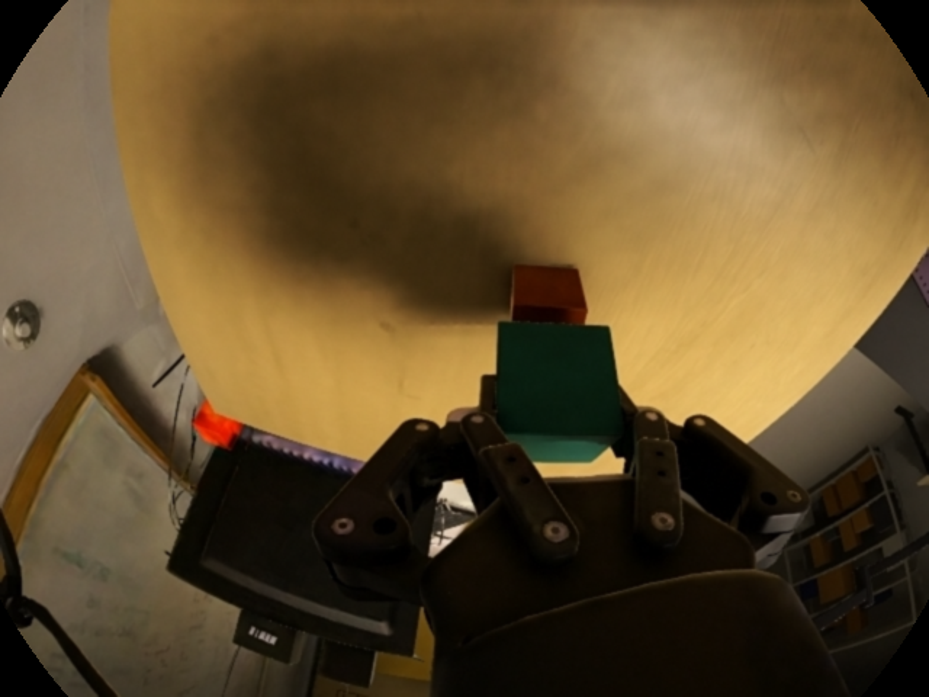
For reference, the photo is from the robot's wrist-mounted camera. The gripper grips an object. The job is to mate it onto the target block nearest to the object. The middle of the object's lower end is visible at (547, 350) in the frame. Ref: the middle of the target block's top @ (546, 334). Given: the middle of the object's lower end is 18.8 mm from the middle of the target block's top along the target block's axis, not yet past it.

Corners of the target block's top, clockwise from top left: (512, 303), (589, 309), (575, 361), (508, 357)
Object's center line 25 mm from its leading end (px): (549, 397)
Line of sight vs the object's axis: 60°
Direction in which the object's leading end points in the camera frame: [0.08, -0.86, 0.50]
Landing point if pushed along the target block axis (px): (546, 324)
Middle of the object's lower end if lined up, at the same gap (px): (548, 360)
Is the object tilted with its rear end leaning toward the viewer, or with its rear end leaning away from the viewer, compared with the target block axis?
Away
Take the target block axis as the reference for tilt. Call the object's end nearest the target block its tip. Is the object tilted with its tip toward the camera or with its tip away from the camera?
It's tilted 14° with its tip toward the camera.
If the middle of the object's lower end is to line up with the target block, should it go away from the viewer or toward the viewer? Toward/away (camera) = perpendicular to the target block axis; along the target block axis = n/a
Away
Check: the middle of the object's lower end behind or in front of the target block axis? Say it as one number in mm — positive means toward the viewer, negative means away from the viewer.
7.2
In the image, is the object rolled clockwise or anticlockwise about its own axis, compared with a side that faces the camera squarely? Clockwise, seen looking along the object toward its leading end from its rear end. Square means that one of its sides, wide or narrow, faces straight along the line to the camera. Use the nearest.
Clockwise
